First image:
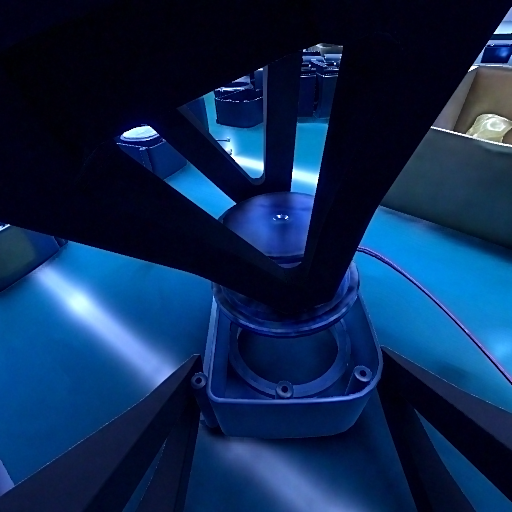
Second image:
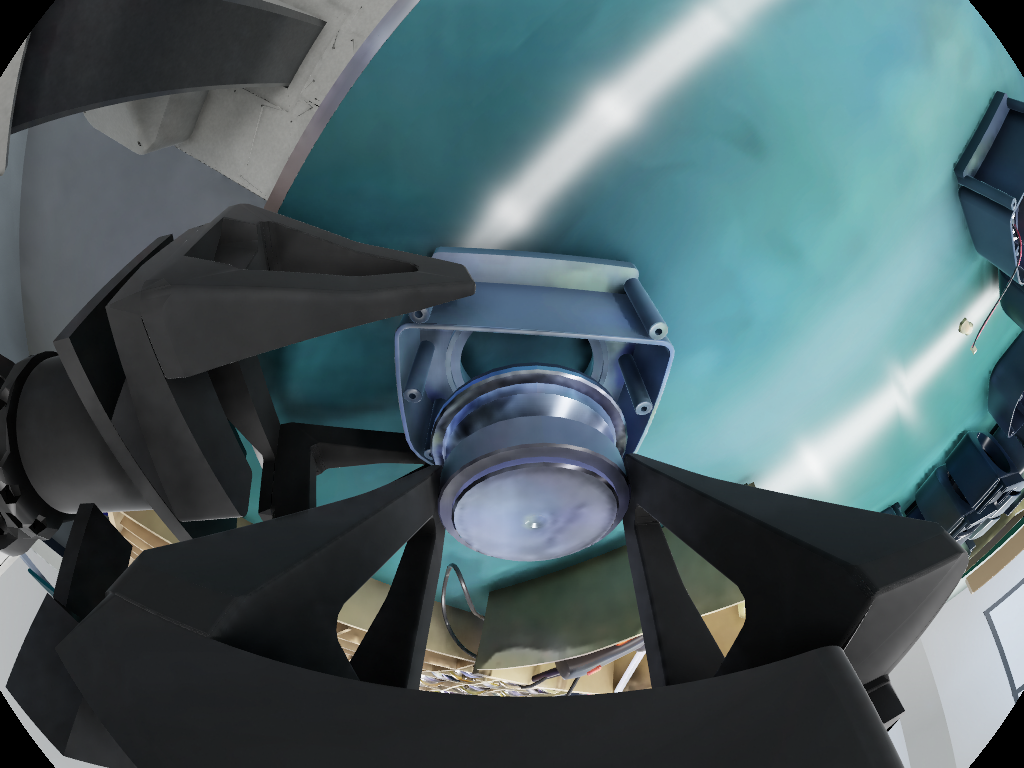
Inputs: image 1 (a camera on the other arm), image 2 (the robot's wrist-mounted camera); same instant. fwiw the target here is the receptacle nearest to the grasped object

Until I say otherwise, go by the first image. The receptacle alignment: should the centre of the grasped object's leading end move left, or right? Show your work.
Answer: Leading end at [283, 278], receptacle at [289, 301]
Gap along the axis ≈ 14.4 mm
Pushed straight in, it lands at [283, 303]
Its miss has a component of 6.6 px left
Scale that way ≈ 2.47 px/mm
Offset = 6.6 / 2.47 = 2.7 mm
=> Right

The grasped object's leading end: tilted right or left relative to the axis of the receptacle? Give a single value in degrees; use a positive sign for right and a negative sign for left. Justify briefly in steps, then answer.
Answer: Leading end at [283, 278]
20 mm back along its center line: [281, 234]
If it were straight, that would be at [284, 235]
The difference has a component of 2.7 px left
At about 3.07 px/mm, that's 2.7 / 3.07 = 0.9 mm
Its rear end leans asin(0.9 / 20) = 3° that way, so its leading end points right
=> 3

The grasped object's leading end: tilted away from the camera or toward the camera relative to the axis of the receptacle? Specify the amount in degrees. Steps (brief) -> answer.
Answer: If it were straight, the grasped object would be seen about 45° from end-on
It's seen about 46° from end-on
Its rear end leans 46 - 45 = 1° away from the camera, so its leading end points toward the camera
=> 1° toward

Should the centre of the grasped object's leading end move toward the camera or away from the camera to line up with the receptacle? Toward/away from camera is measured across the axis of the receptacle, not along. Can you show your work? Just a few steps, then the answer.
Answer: The first image: leading end at [283, 278], receptacle at [289, 301]
The second image: leading end at [529, 443], receptacle at [529, 415]
Let g be the gap along the axis, d the offset away from the first image's camera, and s the offset to the right in the first image
s ≈ -2.7 mm
In the first image it looks 8.3 mm out along the axis: 0.65 g + 0.76 d + 0.01 s = 8.3
In the second image it looks -0.5 mm across the axis (right is positive): 0.97 d - 0.25 s = -0.5
Solving: g = 14.2 mm, d = -1.2 mm
=> Away

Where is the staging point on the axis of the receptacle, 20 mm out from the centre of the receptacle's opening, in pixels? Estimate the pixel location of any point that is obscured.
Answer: [291, 265]

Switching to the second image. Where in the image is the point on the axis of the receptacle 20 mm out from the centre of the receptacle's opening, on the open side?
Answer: [532, 465]

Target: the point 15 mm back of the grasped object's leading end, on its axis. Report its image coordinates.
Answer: [532, 485]

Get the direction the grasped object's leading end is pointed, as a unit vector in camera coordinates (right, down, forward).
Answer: [-0.03, -0.58, 0.81]

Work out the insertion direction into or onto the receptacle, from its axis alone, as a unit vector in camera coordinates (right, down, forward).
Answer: [0.00, -0.62, 0.79]

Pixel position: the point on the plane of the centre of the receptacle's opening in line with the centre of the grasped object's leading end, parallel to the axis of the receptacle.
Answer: [527, 408]

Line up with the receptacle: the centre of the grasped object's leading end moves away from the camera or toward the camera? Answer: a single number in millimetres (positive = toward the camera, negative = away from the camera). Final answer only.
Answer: -2.9

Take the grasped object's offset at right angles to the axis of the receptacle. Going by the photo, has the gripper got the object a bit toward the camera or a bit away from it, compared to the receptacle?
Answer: A bit toward the camera, 2.9 mm.

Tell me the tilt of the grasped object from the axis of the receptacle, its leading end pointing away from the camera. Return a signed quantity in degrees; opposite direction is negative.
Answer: 2

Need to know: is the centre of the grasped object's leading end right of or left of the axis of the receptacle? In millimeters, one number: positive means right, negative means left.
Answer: -0.5
